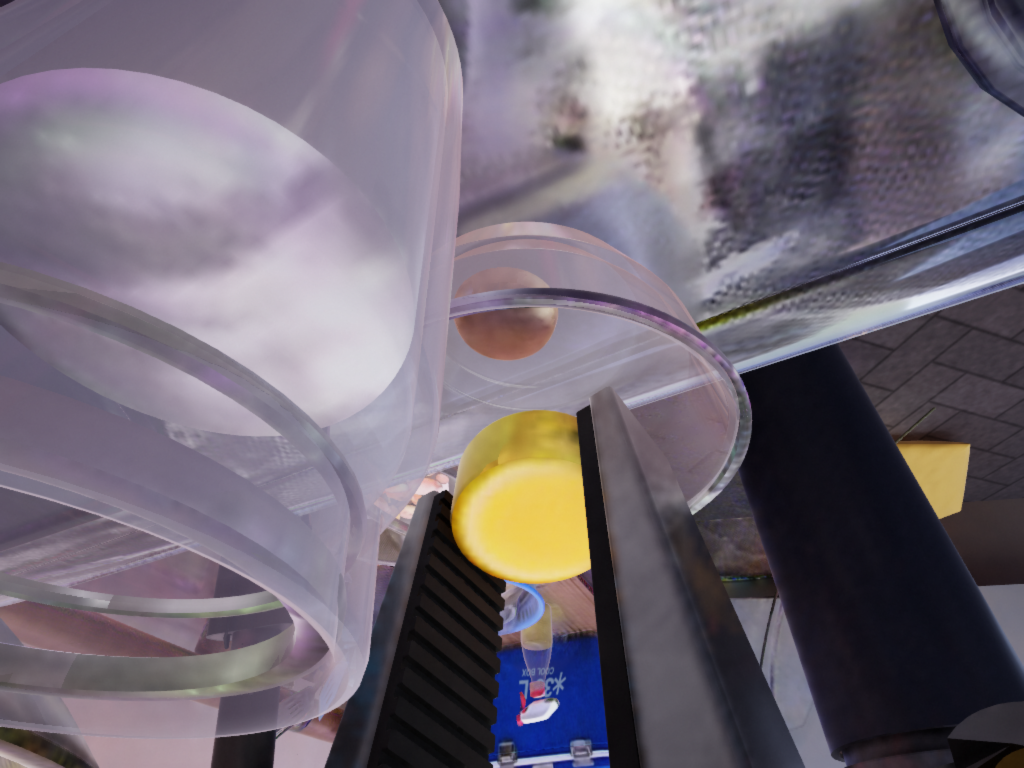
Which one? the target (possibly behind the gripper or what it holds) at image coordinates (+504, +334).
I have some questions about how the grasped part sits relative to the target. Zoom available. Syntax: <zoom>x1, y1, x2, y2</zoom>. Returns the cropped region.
<zoom>310, 200, 720, 610</zoom>
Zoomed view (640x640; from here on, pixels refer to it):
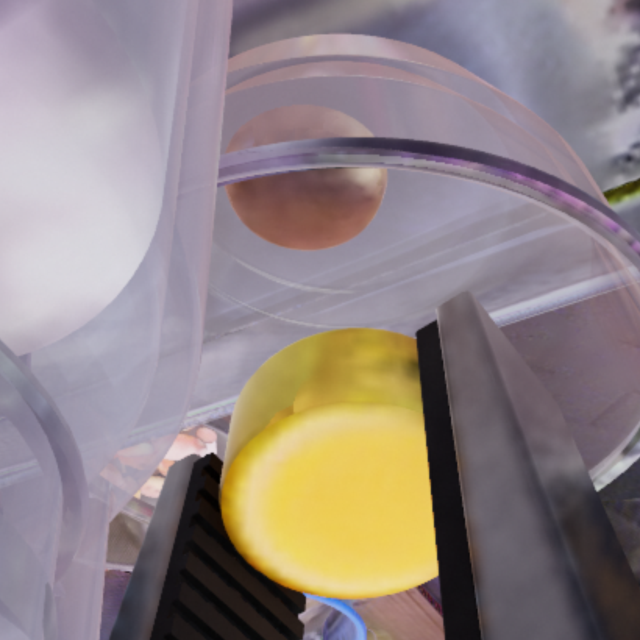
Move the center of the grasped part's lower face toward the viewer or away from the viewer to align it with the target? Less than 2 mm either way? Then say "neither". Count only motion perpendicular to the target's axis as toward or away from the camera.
Toward
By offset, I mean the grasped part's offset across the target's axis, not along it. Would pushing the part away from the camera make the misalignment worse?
Yes
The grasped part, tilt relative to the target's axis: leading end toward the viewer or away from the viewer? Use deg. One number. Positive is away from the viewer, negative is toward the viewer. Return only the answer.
15
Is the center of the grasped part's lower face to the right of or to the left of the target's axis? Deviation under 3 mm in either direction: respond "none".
Right
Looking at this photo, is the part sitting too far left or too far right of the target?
It's sitting too far right.
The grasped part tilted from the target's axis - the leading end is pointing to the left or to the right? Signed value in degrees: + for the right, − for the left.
-1
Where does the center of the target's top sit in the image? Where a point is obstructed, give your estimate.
(303, 210)
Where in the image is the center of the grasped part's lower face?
(353, 428)
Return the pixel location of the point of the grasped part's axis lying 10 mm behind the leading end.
(357, 484)
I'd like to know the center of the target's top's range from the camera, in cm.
12.9 cm
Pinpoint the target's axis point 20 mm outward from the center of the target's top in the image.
(302, 314)
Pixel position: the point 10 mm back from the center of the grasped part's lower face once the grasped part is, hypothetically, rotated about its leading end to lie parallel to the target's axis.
(355, 498)
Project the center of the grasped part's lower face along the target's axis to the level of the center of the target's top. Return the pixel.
(346, 251)
